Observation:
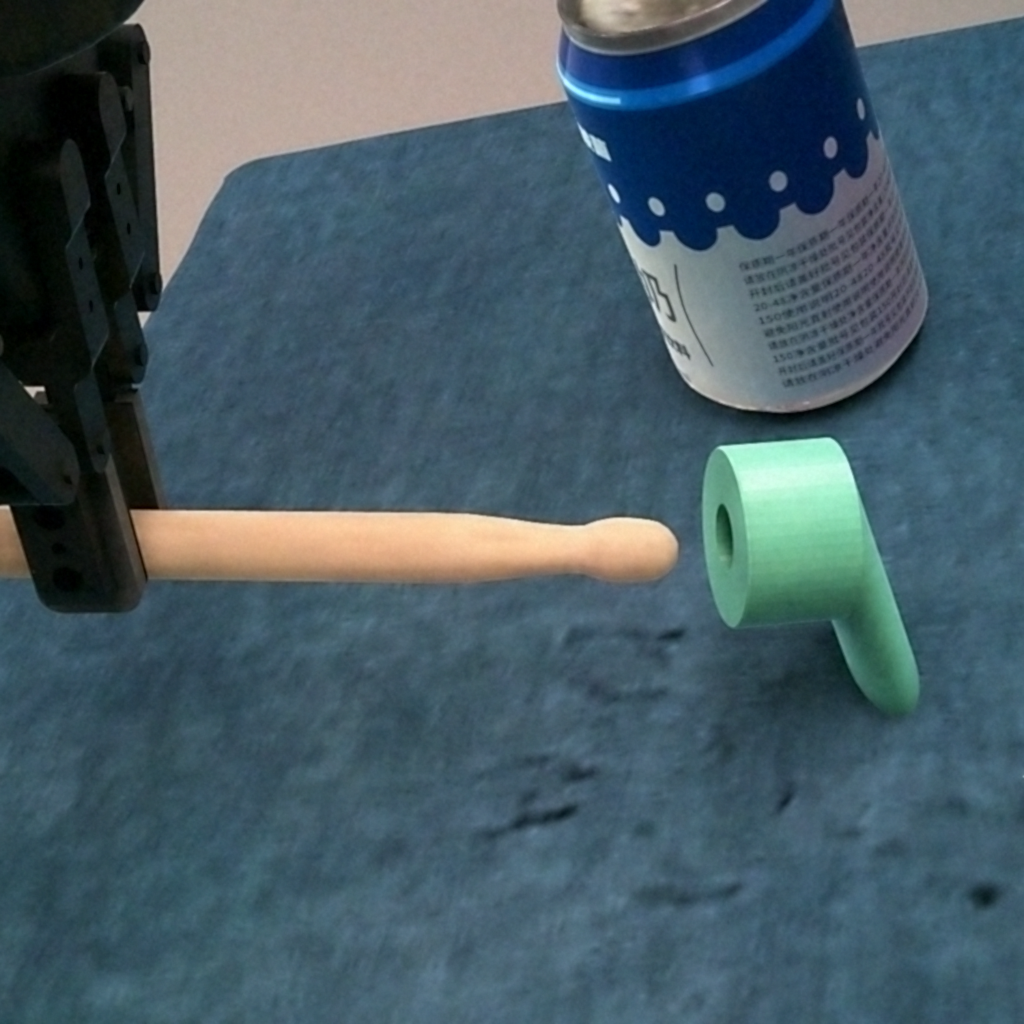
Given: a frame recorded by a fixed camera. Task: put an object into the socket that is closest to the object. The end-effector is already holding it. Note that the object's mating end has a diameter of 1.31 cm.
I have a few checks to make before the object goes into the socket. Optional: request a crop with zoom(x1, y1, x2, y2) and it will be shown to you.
zoom(470, 390, 840, 760)
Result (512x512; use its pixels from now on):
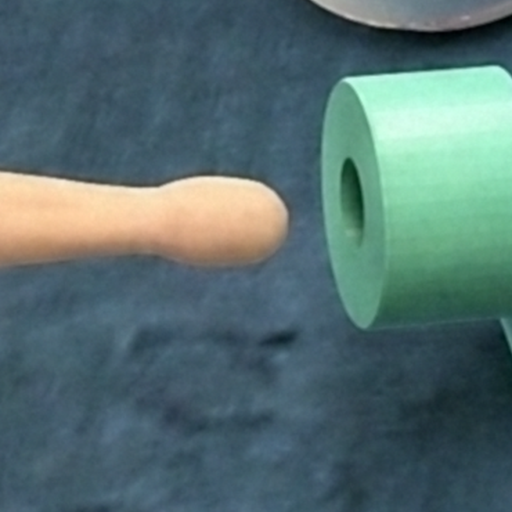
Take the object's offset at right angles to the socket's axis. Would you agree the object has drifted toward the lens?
No
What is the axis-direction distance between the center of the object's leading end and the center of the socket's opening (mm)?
9.5
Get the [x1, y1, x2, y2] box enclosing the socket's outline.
[340, 156, 364, 252]
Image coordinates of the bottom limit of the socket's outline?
[356, 252]
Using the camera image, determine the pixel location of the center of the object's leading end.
[287, 222]
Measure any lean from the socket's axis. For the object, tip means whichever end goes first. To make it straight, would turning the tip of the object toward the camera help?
No
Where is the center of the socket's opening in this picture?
[352, 204]
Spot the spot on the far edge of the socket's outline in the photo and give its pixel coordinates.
[340, 205]
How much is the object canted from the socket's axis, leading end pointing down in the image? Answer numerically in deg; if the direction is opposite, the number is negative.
5.7
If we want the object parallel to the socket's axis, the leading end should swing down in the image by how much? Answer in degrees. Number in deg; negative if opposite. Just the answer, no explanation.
-5.7
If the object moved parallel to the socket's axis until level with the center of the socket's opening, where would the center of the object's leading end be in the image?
[349, 217]
